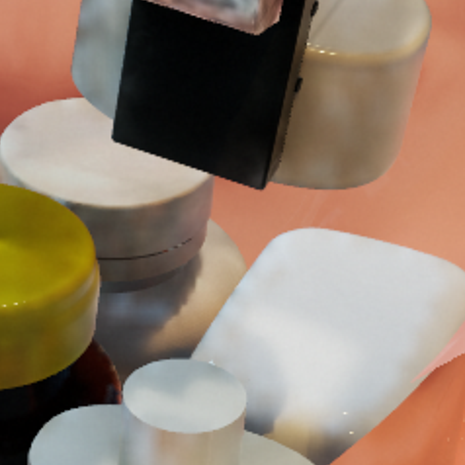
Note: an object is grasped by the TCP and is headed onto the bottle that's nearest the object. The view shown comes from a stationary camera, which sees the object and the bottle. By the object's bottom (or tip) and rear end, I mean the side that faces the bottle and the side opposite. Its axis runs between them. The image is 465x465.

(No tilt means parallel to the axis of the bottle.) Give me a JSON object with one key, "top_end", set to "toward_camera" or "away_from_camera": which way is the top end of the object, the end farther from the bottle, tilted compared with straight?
{"top_end": "toward_camera"}
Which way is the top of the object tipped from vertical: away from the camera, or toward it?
toward
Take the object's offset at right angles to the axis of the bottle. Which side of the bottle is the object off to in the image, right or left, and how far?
Right, 4 mm
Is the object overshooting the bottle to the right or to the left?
right
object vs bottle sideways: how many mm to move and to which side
4 mm, left
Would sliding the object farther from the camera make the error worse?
Yes
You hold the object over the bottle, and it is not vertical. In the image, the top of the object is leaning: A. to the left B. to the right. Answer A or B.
B
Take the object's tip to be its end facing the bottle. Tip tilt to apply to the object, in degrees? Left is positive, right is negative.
-5°
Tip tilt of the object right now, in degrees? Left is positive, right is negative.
+5°
